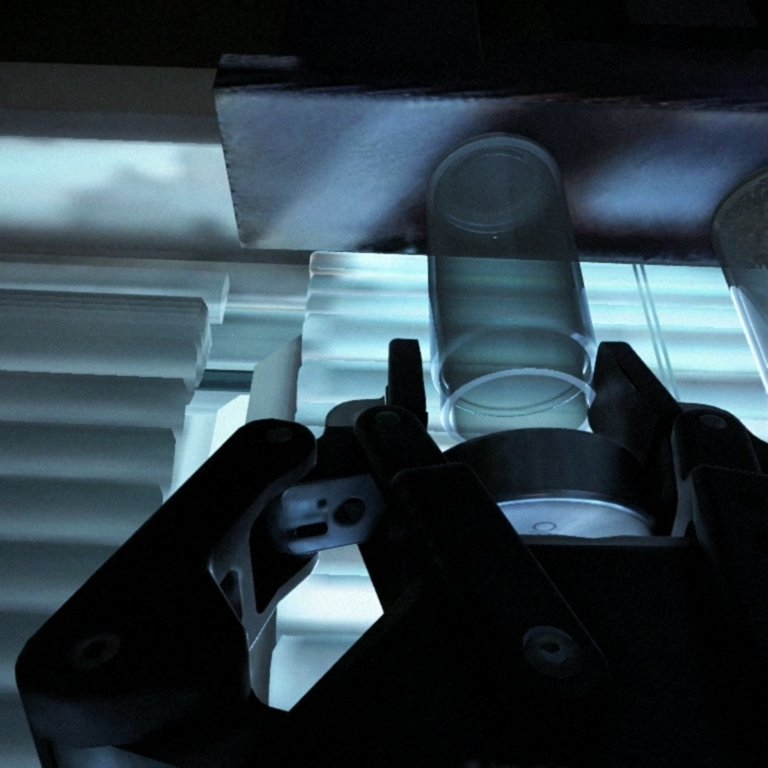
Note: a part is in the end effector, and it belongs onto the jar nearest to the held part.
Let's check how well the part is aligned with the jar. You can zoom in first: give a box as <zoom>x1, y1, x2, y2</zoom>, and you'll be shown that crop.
<zoom>290, 140, 730, 580</zoom>
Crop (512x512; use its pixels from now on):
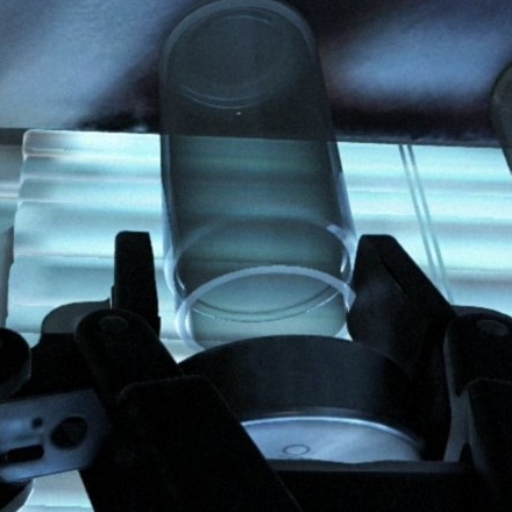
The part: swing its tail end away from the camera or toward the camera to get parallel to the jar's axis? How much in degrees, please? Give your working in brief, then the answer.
If it were straight, the part would be seen about 63° from end-on
It's seen about 63° from end-on
Its tail end leans 63 - 63 = 0°
=> 0 degrees
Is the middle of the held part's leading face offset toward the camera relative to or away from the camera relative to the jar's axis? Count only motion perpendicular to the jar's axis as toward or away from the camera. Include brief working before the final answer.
Leading end at x=275, y=401, jar at x=266, y=320
Gap along the axis ≈ 29.0 mm
Pushed straight on, it lands at x=260, y=266
Its miss has a component of 53.6 px toward the camera
Scale that way ≈ 2.8 px/mm
Offset = 53.6 / 2.8 = 19.1 mm
=> Toward
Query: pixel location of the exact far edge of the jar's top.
x=271, y=365
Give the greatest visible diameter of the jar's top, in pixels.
185 px
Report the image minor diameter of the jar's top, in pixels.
99 px
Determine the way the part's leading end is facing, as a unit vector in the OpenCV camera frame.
[0.01, -0.82, 0.58]
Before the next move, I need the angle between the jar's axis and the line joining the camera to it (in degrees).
57 degrees
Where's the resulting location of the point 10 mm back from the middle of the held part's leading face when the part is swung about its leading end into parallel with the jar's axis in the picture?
x=281, y=455
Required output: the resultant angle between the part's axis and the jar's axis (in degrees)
1 degree
